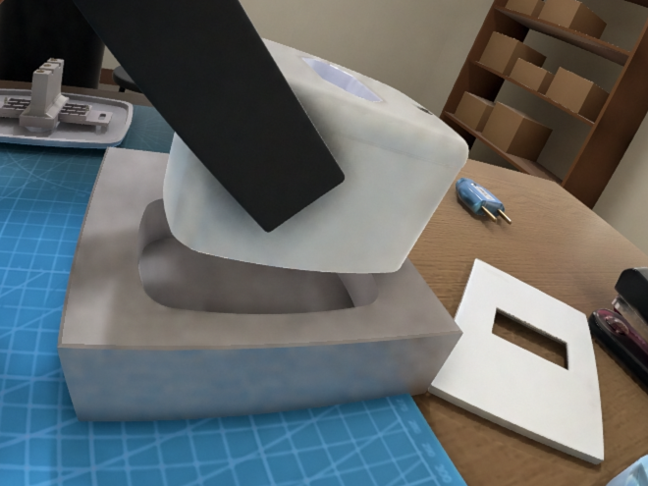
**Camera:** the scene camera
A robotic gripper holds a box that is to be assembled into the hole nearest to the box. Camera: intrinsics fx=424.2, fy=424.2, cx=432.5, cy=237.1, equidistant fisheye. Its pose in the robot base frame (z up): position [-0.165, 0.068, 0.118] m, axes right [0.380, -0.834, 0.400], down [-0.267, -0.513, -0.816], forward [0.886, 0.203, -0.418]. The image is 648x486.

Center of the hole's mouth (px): (256, 248)
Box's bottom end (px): (281, 213)
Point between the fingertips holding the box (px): (282, 151)
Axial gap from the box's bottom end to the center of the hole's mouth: 15.0 mm
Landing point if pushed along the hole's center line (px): (272, 250)
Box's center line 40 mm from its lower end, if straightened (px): (318, 96)

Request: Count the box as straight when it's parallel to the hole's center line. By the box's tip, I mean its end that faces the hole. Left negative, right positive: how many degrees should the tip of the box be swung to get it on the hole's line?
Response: 5°

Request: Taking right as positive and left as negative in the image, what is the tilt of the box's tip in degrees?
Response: -5°

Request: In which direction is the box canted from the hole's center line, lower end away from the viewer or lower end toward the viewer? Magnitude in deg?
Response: Toward, 1 degree

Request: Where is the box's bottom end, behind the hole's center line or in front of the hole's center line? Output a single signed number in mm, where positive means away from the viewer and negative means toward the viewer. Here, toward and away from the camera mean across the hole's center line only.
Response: 1.5

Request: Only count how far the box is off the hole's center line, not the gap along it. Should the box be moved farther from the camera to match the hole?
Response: No

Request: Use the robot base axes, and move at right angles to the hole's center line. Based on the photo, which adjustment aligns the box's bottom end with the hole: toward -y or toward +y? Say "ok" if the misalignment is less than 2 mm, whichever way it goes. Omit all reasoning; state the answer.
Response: +y

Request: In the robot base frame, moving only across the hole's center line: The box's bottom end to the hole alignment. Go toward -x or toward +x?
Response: -x

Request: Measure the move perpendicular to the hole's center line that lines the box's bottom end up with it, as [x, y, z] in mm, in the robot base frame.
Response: [-4.4, 3.3, 0.0]

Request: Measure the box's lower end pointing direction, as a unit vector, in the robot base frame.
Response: [-0.07, 0.05, -1.00]

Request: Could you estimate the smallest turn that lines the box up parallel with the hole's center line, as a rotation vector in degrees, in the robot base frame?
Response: [-3, -4, 0]
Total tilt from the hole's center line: 5 degrees
